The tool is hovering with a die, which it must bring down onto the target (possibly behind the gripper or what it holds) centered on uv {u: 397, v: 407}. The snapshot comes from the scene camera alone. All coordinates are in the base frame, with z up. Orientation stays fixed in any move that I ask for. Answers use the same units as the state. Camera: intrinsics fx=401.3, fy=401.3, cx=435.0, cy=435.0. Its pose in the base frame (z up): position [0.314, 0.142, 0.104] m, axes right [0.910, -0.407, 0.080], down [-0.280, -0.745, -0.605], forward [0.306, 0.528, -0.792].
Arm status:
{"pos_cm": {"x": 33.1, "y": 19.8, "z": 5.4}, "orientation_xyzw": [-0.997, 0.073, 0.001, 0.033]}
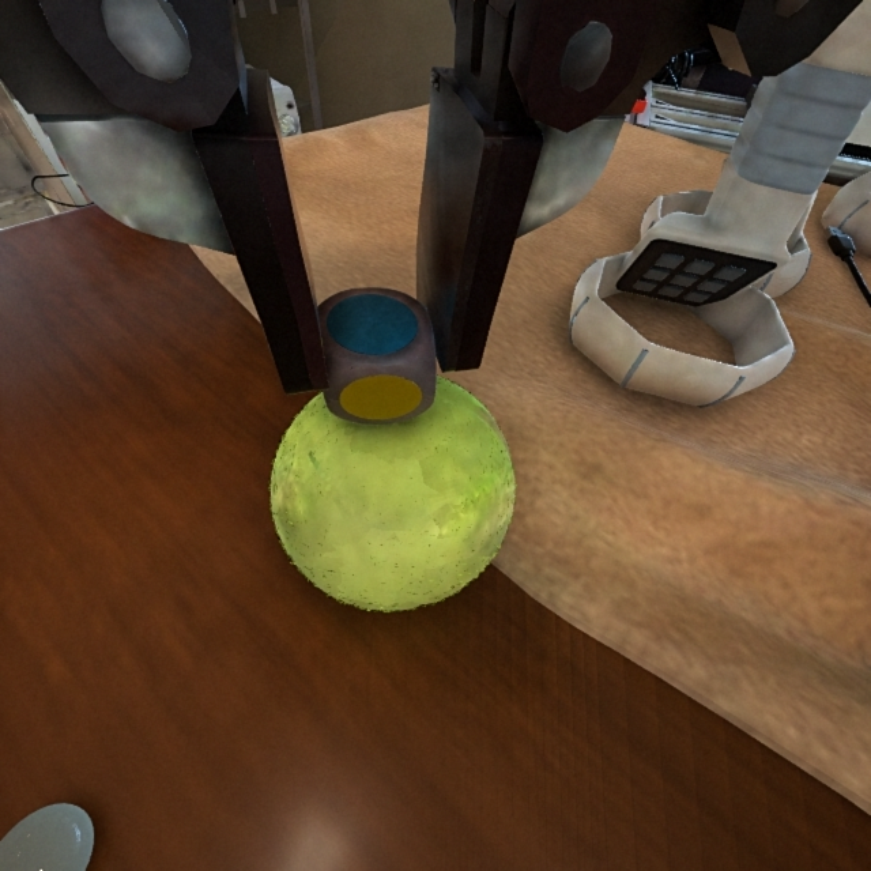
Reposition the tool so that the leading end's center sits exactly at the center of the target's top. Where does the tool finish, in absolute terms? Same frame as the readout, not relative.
{"x": 33.4, "y": 19.4, "z": 5.1}
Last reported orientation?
[-0.997, 0.073, 0.001, 0.033]
